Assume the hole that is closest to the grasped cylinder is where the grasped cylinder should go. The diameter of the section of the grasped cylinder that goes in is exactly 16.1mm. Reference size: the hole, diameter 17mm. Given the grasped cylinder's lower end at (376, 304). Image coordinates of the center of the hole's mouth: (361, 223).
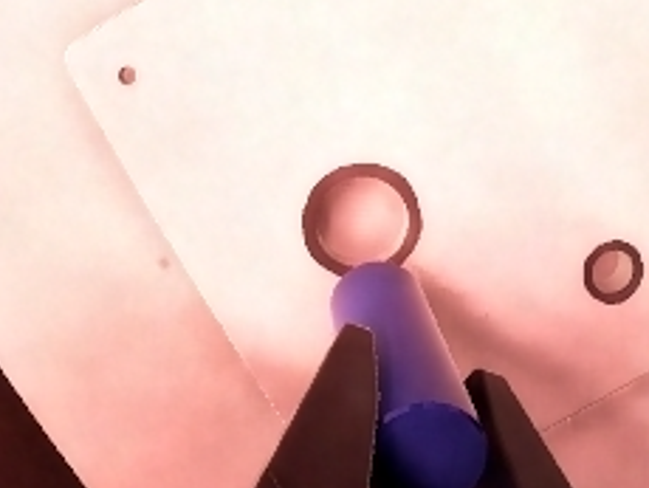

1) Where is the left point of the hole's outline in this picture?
(314, 224)
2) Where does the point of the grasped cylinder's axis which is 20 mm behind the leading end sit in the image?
(392, 354)
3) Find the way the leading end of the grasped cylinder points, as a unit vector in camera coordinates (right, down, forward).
[-0.17, -0.35, 0.92]
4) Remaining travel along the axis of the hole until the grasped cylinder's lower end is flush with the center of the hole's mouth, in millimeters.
Unclear from nearly end-on: roughly 6 to 23 mm. A side view would help.
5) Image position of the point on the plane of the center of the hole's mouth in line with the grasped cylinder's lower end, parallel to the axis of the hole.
(371, 282)
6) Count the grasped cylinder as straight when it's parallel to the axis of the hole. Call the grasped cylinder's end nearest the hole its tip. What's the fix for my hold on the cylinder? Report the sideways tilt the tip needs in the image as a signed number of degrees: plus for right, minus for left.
2.4°
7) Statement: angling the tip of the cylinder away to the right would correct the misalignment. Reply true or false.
true
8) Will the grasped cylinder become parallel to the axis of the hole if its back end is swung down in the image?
No
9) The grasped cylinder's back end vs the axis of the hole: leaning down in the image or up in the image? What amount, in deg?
4.6° down
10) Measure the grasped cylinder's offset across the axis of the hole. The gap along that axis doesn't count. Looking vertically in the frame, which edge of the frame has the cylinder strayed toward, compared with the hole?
The bottom edge
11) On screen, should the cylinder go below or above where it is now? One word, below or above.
above
